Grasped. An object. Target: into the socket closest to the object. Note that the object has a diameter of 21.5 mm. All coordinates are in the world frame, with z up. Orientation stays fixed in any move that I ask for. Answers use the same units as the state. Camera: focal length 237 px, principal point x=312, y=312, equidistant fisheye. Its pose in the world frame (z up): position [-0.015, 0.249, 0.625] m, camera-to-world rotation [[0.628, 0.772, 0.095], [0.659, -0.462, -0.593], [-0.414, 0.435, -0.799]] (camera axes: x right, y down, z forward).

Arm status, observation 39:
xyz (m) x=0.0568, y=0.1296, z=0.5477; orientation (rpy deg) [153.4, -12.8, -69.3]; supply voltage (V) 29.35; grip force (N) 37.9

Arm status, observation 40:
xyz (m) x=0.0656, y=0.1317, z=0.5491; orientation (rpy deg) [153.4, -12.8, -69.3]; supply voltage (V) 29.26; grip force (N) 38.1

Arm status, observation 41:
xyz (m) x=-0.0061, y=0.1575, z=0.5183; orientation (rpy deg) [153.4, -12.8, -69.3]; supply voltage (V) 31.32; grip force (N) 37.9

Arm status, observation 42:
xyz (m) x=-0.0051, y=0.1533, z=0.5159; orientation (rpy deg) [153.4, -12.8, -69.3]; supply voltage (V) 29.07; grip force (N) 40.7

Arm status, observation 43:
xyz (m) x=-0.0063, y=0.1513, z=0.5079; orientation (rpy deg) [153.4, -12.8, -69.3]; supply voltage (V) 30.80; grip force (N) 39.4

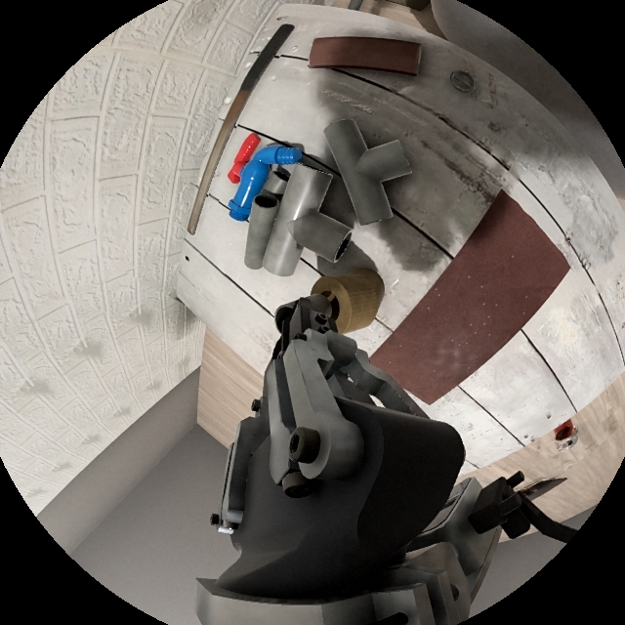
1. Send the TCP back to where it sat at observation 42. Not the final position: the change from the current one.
x=0.0012, y=0.0020, z=0.0080

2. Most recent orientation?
[153.4, -12.8, -69.3]
